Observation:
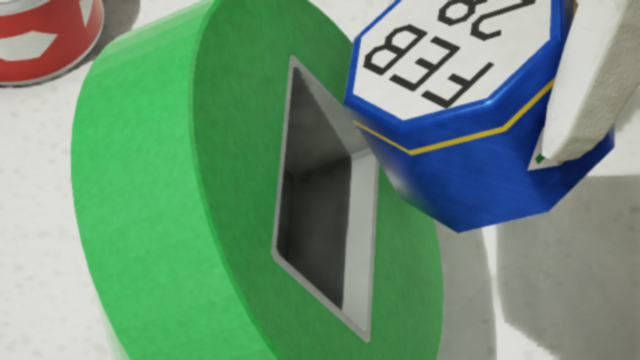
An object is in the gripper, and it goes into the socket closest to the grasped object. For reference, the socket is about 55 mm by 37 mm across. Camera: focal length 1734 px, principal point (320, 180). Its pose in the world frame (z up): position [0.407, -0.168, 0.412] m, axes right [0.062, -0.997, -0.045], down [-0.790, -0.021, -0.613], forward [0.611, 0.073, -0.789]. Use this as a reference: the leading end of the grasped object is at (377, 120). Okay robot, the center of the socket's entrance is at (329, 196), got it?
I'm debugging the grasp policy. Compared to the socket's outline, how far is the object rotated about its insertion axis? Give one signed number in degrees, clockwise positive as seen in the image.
7°
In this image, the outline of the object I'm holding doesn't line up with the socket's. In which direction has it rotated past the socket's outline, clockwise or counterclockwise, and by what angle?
Clockwise, 7°.
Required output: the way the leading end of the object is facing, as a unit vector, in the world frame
[0.00, 0.91, -0.40]
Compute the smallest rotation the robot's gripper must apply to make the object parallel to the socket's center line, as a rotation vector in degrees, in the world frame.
[-7, 0, 0]
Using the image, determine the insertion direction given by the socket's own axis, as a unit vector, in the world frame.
[0.00, 0.86, -0.51]
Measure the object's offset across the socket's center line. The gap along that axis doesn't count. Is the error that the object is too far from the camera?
Yes
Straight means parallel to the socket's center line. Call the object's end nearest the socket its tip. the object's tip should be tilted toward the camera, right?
no
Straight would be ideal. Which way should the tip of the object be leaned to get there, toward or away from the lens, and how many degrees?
Away from the lens, 5°
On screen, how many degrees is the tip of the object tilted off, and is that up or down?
5°, up
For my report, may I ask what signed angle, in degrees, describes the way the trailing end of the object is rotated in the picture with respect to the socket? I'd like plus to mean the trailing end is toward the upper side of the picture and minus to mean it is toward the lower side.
-5°
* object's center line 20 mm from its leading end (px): (453, 100)
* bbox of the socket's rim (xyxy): [275, 63, 376, 333]
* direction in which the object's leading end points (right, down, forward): [-0.89, 0.23, 0.38]
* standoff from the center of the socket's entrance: 10.3 mm
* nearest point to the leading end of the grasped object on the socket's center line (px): (366, 183)
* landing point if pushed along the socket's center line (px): (341, 134)
